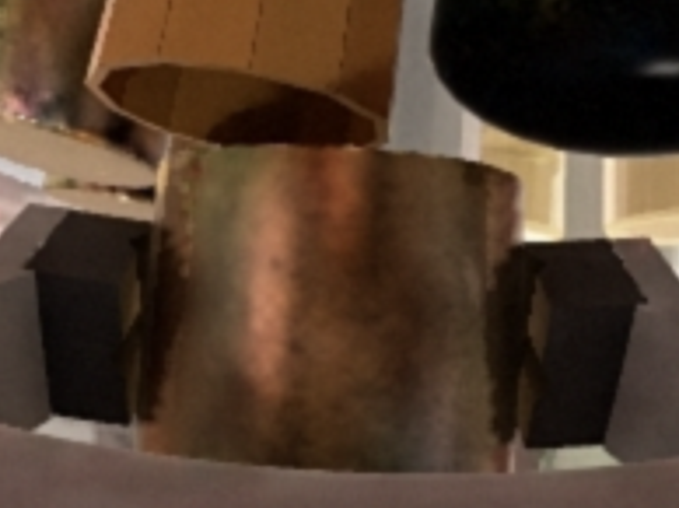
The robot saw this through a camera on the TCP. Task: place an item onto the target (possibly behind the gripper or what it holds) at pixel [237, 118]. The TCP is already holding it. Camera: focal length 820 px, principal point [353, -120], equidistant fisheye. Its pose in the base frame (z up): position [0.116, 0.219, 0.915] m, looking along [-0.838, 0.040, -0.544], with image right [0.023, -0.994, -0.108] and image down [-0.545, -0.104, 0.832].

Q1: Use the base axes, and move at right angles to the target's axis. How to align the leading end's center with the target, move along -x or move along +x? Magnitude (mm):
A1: +x, 3.2 mm
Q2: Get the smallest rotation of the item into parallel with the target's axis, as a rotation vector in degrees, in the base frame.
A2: [-3, 2, 0]
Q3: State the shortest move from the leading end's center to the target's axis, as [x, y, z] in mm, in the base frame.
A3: [3.2, 12.1, 0.0]
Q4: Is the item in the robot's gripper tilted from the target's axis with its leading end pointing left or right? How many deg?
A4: left, 3°
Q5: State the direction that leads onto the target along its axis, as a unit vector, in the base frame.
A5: [0.00, 0.00, -1.00]
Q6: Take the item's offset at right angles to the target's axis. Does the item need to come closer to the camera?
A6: Yes.
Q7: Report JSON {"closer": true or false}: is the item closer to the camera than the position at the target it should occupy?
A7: {"closer": false}
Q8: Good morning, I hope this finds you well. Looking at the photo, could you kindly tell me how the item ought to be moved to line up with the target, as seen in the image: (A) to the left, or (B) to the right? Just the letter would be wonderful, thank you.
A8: A
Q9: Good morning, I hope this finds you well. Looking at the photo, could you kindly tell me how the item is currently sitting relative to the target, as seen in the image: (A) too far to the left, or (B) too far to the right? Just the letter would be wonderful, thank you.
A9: B
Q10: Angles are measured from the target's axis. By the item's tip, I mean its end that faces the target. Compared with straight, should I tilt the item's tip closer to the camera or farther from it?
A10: Farther from the camera.
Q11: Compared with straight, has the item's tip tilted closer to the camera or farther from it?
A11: Closer to the camera.
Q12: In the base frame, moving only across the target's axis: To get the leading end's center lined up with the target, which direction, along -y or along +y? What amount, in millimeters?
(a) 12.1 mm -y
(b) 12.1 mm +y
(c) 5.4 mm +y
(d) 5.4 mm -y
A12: b
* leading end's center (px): [341, 183]
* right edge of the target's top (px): [392, 139]
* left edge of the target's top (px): [87, 91]
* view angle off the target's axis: 75°
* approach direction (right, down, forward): [0.11, -0.83, 0.54]
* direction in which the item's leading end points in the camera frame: [0.05, -0.86, 0.52]
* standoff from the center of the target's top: 5.2 mm
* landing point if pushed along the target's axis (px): [347, 139]
